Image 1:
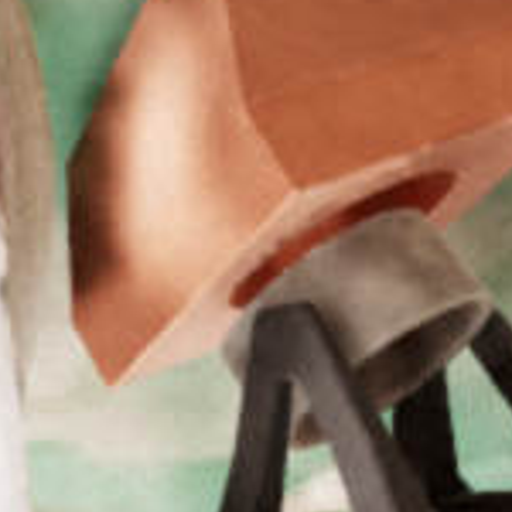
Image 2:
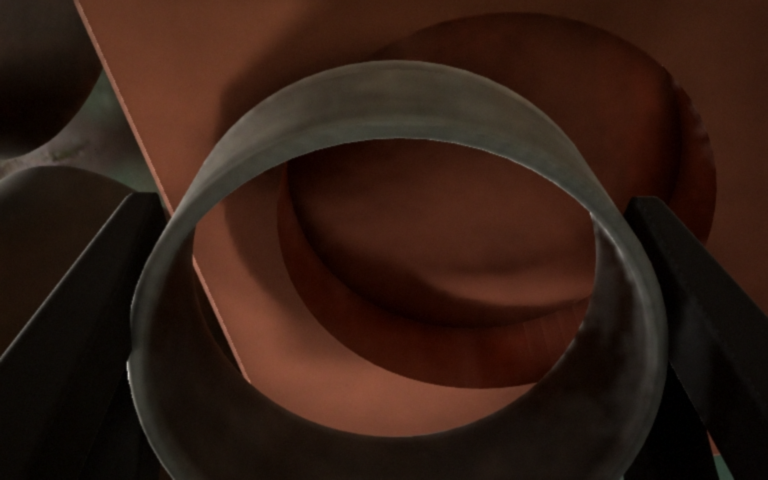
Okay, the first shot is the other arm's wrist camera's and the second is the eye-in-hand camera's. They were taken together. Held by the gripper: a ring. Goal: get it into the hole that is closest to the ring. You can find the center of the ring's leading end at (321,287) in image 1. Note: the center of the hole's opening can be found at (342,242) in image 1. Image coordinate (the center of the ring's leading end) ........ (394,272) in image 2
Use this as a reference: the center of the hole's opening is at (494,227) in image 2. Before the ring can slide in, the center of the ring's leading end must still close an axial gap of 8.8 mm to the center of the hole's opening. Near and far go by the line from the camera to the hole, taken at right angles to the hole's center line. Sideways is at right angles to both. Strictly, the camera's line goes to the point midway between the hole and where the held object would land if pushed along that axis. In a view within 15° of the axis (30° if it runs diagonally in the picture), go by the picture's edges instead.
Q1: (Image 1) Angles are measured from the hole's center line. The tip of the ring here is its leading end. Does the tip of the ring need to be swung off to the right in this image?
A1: Yes.
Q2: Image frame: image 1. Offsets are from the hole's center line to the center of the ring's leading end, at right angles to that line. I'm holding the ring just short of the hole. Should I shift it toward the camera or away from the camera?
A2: I should shift it away from the camera.
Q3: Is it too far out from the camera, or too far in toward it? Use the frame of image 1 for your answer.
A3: Too far in toward the camera, 10.6 mm.
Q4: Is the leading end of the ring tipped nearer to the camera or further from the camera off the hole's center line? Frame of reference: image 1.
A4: further
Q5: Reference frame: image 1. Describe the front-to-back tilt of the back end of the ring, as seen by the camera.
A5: Leaning toward the camera
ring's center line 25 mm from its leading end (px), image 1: (388,373)
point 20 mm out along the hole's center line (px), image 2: (513,313)
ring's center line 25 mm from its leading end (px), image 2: (397,378)
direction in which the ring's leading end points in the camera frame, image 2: [0.00, -0.42, 0.91]
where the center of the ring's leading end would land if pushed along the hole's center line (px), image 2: (393,236)
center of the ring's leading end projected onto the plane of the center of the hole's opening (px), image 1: (301,255)
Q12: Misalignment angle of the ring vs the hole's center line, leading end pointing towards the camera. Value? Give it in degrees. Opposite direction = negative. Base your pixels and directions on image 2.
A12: -8
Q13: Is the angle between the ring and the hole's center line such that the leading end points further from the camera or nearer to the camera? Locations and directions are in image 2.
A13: further
